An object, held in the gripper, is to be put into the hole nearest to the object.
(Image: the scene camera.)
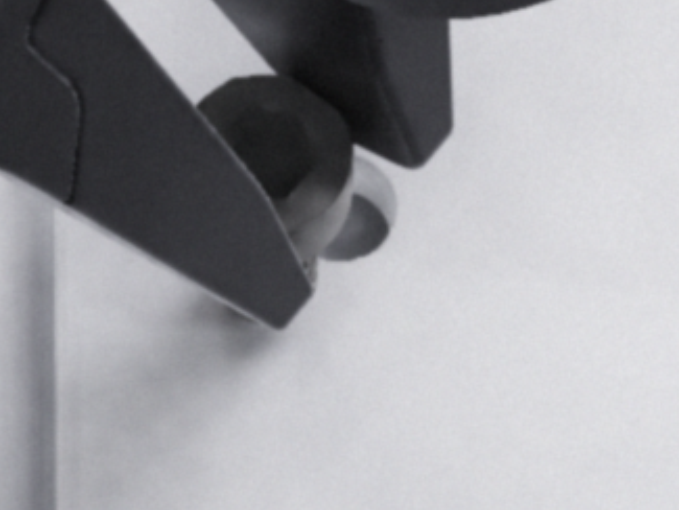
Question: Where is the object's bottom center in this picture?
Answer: (266, 277)
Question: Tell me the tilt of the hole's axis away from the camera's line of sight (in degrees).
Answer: 17.7
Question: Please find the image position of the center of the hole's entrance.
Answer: (339, 207)
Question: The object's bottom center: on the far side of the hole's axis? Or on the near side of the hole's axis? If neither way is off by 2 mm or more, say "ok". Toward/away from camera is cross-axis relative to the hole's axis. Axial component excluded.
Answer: near side
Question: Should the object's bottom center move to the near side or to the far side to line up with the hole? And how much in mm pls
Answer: 6.9 mm to the far side
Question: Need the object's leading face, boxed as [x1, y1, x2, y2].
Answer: [214, 229, 317, 325]
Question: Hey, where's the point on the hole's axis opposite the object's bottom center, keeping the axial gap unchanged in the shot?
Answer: (340, 198)
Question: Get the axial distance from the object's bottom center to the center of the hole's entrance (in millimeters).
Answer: 2.3
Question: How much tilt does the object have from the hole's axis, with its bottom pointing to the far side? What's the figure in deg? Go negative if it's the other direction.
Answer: -1.9
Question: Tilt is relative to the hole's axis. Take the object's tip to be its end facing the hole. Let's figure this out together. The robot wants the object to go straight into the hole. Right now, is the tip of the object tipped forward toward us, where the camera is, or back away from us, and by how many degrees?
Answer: Forward toward us, 1.9 degrees.
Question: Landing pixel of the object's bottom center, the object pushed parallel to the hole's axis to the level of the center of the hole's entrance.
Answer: (265, 285)
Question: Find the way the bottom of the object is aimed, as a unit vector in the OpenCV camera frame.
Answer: [0.13, 0.33, 0.94]
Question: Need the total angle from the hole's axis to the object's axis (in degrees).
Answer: 2.0
